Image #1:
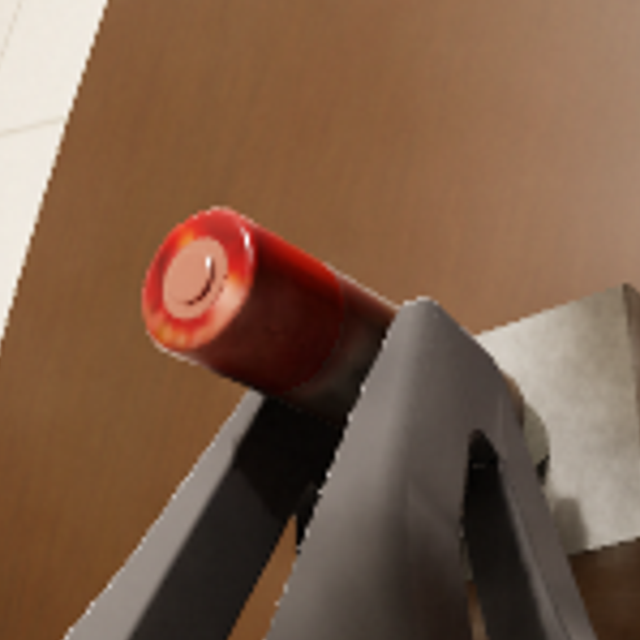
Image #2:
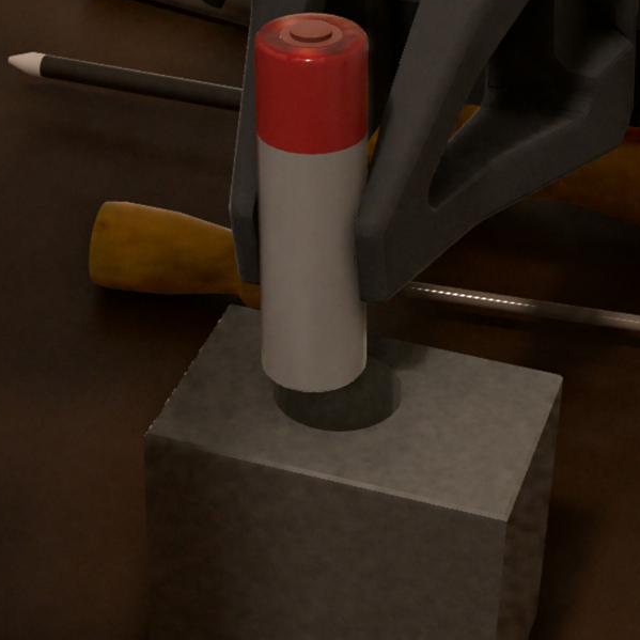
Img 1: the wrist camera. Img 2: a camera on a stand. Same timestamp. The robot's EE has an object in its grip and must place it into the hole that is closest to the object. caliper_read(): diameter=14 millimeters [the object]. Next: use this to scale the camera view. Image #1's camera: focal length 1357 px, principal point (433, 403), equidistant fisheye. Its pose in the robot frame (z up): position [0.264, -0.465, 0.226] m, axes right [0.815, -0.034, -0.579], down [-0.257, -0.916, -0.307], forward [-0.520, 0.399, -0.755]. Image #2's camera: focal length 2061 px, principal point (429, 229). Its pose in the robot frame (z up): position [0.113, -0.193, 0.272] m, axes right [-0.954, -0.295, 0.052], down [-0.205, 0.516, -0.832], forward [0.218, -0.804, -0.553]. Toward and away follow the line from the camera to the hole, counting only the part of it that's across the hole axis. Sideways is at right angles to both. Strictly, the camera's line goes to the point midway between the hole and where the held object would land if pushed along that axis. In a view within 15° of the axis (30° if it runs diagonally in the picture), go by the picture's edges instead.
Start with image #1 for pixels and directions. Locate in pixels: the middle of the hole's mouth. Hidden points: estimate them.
(485, 464)
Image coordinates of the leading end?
(475, 422)
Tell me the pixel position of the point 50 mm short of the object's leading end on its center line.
(188, 275)
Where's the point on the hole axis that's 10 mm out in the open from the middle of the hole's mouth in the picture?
(437, 440)
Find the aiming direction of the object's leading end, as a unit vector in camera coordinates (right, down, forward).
[0.54, 0.27, 0.80]
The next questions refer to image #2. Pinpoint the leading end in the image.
(314, 365)
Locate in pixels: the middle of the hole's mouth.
(337, 389)
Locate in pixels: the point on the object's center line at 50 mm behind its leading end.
(311, 28)
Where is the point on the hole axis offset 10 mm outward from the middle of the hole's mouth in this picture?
(339, 331)
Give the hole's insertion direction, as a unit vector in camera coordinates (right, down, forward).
[-0.05, 0.83, 0.55]
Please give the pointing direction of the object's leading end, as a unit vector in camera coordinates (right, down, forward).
[-0.02, 0.87, 0.50]
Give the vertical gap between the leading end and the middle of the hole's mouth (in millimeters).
6 mm
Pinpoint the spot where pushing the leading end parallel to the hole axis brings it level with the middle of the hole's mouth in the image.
(313, 398)
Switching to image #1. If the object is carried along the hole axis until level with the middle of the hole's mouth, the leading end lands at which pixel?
(501, 436)
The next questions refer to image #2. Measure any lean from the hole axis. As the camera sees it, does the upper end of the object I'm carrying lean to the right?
No
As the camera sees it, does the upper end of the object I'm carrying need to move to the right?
Yes
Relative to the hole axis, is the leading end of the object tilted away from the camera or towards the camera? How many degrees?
towards, 4°
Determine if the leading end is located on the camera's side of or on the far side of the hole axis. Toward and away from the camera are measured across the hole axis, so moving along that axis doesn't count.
camera's side
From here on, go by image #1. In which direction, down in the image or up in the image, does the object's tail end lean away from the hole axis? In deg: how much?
down, 1°
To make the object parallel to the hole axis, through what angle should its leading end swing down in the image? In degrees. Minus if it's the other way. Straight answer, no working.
1
